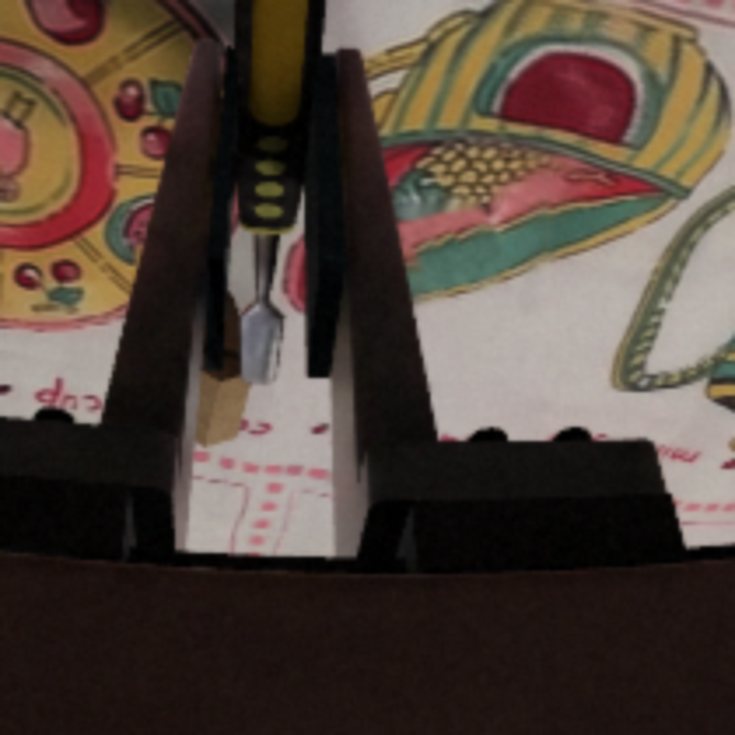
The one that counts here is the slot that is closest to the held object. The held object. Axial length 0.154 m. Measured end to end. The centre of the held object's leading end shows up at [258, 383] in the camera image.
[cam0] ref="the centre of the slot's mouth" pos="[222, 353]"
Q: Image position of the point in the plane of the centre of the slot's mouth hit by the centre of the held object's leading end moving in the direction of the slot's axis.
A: [257, 386]

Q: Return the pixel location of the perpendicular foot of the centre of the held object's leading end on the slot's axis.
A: [223, 350]

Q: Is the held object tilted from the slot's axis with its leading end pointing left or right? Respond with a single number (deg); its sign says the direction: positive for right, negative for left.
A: 7.0

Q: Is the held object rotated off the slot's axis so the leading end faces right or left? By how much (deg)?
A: Right, 7.0°

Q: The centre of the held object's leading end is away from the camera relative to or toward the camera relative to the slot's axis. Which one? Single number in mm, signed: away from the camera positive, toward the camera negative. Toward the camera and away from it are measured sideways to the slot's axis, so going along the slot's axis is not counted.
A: -6

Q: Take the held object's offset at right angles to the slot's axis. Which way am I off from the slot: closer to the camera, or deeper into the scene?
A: Closer to the camera.

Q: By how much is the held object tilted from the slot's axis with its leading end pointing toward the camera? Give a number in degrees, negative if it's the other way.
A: -5.9

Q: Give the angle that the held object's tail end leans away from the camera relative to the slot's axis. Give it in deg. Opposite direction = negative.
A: -5.9
